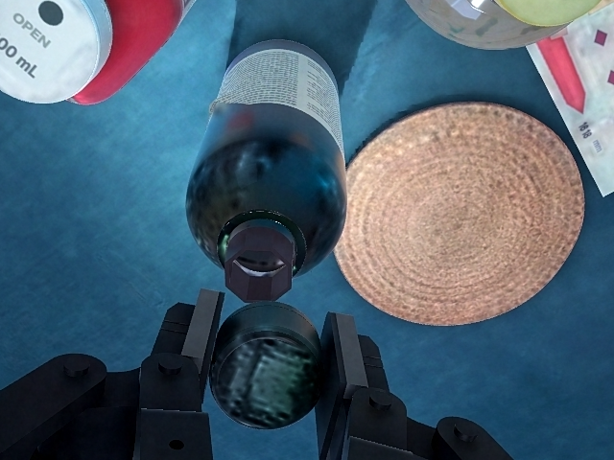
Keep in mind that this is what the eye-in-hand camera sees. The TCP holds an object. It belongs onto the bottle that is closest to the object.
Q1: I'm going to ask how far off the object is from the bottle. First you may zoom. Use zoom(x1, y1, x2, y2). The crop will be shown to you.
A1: zoom(110, 170, 390, 450)
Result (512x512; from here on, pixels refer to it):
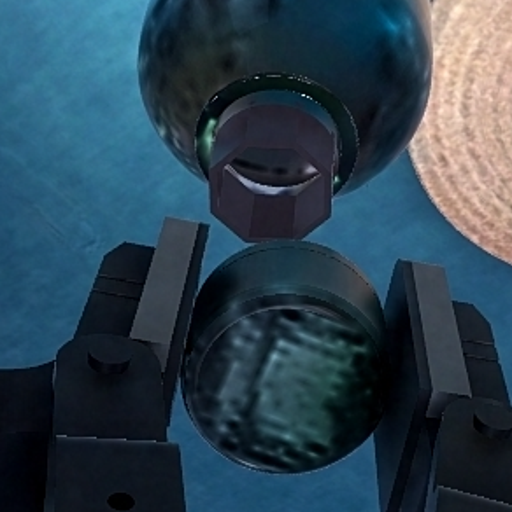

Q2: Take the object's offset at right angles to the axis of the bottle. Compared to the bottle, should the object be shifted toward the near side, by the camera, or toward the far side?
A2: Toward the far side, 6 mm.

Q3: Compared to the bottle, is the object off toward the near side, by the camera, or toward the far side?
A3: Toward the near side, 6 mm.

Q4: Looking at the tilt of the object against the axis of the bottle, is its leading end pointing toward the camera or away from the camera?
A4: Away

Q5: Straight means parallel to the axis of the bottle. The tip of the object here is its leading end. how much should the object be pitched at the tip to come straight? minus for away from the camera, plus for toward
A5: +13°

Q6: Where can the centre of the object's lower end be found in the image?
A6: (287, 328)

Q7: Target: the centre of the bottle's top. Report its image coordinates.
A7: (270, 194)

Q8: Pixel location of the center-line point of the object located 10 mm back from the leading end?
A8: (286, 359)

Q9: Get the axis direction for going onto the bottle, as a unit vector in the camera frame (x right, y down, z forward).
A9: [0.01, -0.49, 0.87]

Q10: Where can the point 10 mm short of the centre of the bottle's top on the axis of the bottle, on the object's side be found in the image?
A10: (267, 224)

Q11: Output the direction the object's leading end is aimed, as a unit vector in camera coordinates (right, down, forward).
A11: [-0.04, -0.28, 0.96]

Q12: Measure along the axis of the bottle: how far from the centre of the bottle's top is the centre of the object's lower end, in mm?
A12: 45 mm

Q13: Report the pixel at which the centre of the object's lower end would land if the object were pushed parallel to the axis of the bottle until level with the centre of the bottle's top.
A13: (301, 169)
